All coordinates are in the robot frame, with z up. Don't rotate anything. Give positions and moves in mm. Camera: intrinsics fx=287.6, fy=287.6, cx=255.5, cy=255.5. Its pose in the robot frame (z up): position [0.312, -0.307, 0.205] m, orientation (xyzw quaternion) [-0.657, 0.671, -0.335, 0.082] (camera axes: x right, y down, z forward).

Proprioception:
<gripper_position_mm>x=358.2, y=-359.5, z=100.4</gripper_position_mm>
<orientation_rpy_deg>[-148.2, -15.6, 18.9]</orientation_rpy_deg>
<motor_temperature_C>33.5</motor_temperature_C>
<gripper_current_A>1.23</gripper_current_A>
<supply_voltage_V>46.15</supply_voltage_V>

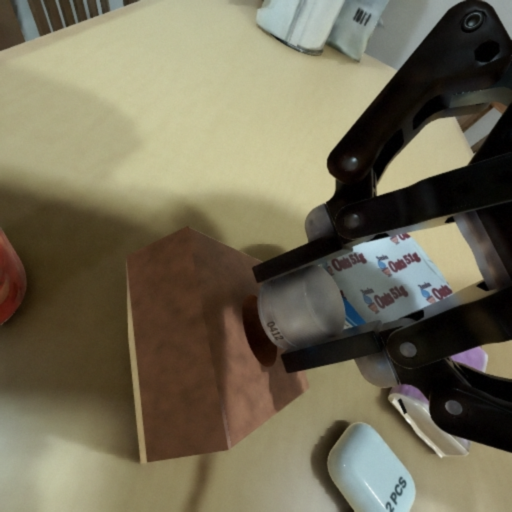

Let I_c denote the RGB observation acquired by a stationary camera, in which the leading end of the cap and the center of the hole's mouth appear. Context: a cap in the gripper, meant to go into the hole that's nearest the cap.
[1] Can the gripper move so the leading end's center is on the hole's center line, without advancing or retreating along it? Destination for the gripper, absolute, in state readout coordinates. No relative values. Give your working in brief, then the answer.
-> Now at x=358.2, y=-359.5, z=100.4
Move by x=-3.7, y=-1.1, z=-1.0
x: 358.2 - 3.7 = 354.5
y: -359.5 - 1.1 = -360.6
z: 100.4 - 1.0 = 99.4
=> x=354.5, y=-360.6, z=99.4
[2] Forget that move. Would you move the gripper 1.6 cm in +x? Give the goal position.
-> x=374.2, y=-359.5, z=100.4
